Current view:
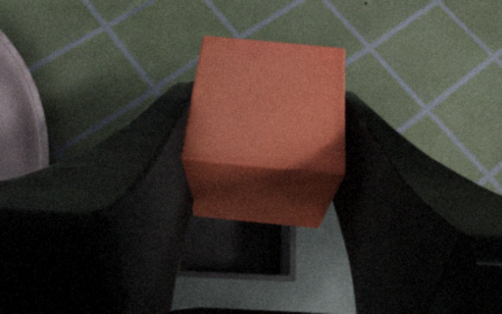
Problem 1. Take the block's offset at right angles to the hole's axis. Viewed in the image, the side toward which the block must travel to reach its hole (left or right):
Left

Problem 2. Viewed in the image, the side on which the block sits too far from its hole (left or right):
Right

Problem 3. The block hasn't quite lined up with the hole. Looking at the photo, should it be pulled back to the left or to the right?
It should be pulled back to the left.

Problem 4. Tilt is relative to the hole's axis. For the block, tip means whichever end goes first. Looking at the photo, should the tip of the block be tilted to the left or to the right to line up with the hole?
To the left.

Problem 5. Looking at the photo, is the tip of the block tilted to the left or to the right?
To the right.

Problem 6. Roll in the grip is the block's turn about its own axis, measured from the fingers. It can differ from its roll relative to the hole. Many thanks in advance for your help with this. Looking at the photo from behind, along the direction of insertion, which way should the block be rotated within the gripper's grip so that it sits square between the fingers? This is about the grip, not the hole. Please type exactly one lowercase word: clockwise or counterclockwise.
counterclockwise

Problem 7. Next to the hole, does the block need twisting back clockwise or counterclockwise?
counterclockwise

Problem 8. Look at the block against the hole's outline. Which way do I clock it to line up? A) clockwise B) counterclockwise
B

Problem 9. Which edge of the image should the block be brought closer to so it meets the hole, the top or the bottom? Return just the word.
bottom

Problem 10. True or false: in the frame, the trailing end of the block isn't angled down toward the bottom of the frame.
True
